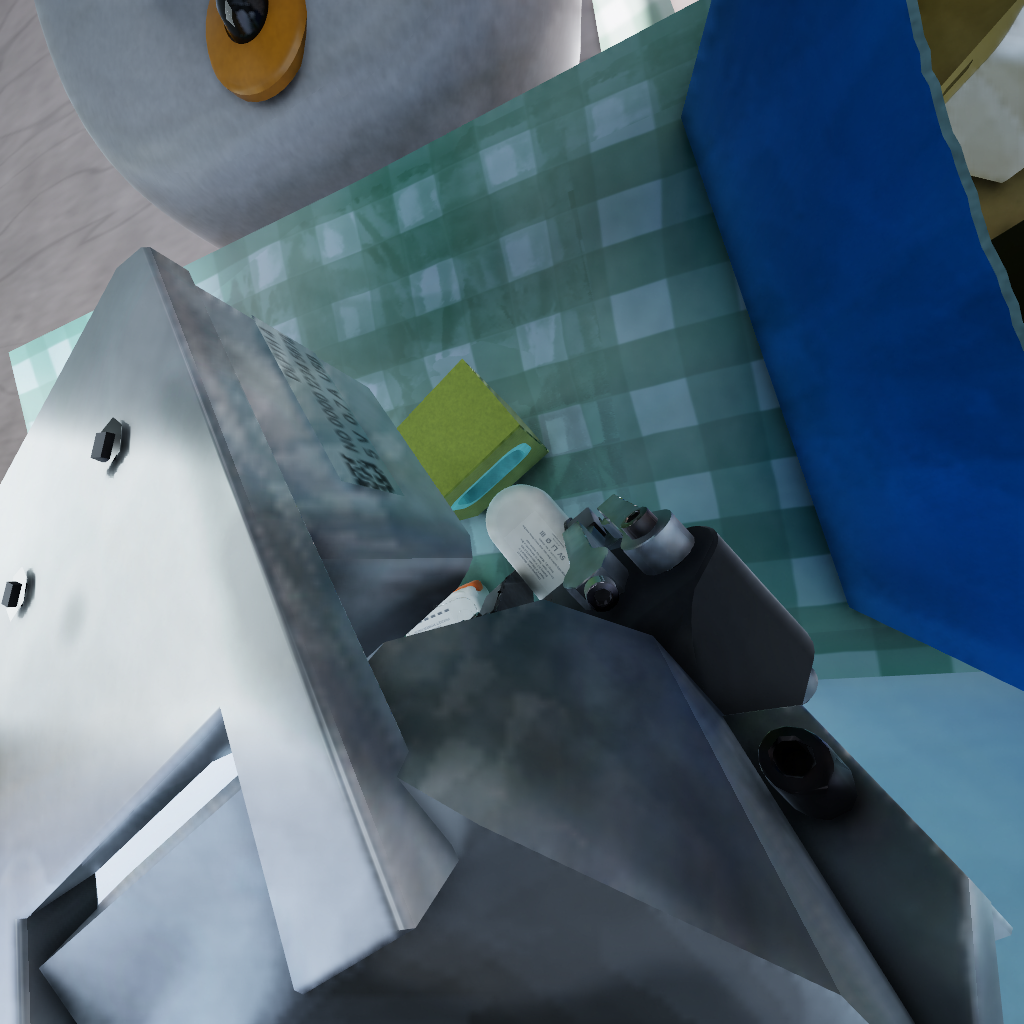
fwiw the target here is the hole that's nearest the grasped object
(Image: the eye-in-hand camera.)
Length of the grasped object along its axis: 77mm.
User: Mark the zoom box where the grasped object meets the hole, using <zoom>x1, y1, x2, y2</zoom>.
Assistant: <zoom>390, 380, 610, 600</zoom>
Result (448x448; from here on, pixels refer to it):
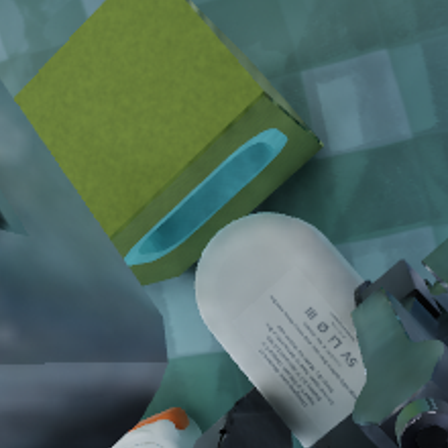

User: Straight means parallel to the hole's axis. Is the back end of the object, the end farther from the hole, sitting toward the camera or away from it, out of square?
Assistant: Toward the camera

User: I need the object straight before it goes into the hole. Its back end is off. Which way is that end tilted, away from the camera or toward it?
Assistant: Toward the camera.

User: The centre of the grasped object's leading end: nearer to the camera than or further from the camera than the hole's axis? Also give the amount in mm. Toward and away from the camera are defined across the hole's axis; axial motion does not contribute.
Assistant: Can't tell exactly from this view: probably between 3.0 mm nearer and 8.0 mm further. I'd look again from closer, or from another side.

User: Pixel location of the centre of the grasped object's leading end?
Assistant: [226, 232]

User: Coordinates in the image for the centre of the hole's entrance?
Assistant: [208, 200]

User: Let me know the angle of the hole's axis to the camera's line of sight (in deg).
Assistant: 78.2

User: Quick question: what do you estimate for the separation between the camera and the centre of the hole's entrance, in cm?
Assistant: 17.5 cm

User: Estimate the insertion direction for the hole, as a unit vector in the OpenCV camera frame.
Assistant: [-0.64, -0.76, 0.09]

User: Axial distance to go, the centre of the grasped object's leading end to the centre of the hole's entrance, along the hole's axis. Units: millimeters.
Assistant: 9.3 mm

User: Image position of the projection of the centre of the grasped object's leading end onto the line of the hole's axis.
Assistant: [230, 227]

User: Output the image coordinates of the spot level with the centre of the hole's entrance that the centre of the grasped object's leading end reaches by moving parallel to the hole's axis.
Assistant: [204, 205]

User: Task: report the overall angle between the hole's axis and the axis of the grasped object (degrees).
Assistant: 4.8
